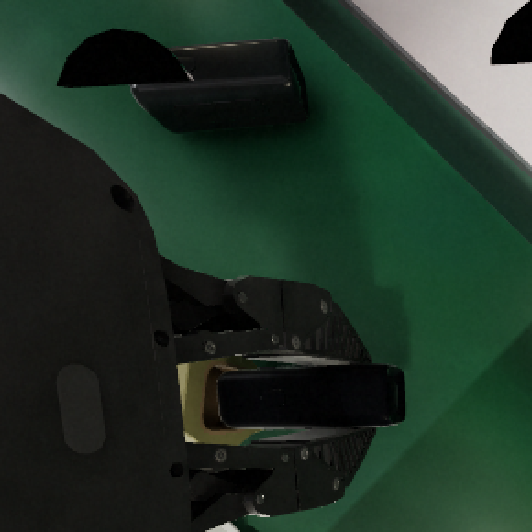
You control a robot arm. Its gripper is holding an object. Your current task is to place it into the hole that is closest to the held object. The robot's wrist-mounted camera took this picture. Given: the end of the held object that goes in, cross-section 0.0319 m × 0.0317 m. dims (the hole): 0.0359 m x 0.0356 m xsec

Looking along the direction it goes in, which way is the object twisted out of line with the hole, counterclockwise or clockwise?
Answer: It's twisted 5° counterclockwise out of line.
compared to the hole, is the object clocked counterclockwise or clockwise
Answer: counterclockwise
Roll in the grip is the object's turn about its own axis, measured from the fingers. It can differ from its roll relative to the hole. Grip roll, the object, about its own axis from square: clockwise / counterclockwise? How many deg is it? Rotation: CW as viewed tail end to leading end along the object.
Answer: Clockwise, 1°
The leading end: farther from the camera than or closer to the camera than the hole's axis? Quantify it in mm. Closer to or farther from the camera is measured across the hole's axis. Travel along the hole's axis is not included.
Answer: Farther, 0.1 mm
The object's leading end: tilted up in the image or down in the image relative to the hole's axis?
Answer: Down
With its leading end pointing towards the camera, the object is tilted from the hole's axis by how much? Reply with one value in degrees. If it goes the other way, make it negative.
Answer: -10
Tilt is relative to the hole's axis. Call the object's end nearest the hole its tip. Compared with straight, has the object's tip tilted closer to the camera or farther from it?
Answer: Farther from the camera.
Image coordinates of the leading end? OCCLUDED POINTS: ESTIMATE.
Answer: [238, 399]
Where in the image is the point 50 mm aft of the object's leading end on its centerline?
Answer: [318, 397]
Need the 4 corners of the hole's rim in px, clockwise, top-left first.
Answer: [208, 361], [253, 372], [246, 429], [200, 430]
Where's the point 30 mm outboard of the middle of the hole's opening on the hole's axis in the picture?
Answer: [282, 405]
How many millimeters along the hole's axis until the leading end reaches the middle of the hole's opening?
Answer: 5.0 mm
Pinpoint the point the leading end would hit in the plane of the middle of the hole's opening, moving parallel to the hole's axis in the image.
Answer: [229, 398]
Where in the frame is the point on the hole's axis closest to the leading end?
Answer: [238, 399]
